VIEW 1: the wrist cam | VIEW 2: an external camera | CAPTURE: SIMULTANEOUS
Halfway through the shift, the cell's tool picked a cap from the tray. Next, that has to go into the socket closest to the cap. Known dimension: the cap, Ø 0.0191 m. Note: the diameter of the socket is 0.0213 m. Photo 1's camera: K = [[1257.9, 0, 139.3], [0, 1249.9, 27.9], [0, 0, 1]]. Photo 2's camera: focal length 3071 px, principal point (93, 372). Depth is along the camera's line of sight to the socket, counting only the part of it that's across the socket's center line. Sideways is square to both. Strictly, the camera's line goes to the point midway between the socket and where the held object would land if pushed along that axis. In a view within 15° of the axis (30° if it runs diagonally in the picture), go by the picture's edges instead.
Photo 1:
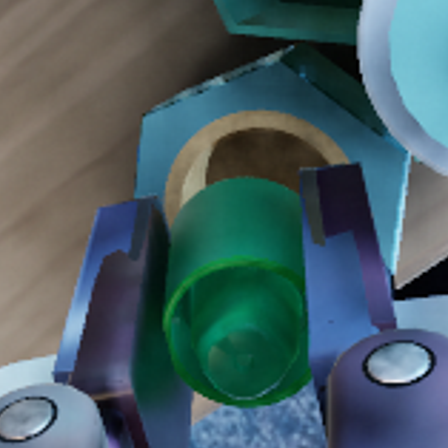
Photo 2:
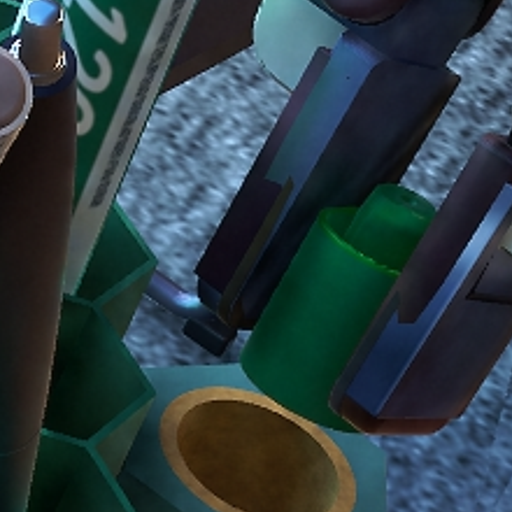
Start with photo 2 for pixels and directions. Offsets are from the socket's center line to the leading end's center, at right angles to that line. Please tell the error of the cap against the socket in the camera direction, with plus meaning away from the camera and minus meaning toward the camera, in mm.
+2.0 mm

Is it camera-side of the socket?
No.

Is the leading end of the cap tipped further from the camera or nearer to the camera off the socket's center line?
nearer

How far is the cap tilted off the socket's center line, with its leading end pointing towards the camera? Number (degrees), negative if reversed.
13

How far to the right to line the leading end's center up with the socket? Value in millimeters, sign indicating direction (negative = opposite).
-1.6

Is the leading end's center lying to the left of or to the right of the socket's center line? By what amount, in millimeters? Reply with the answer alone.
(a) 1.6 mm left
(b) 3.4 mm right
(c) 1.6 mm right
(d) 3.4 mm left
c
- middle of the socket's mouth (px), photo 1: (262, 209)
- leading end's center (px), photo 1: (247, 250)
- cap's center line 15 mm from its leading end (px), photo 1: (245, 308)
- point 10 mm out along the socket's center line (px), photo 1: (249, 227)
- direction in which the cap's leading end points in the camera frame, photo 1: [0.09, -0.25, 0.96]
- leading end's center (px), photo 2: (310, 389)
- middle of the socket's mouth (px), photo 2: (258, 460)
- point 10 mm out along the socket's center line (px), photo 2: (289, 400)
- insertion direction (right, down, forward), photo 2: [-0.34, 0.73, 0.59]
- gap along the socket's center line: 11.4 mm
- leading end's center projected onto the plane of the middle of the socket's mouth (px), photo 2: (274, 457)
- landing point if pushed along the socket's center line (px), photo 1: (261, 229)
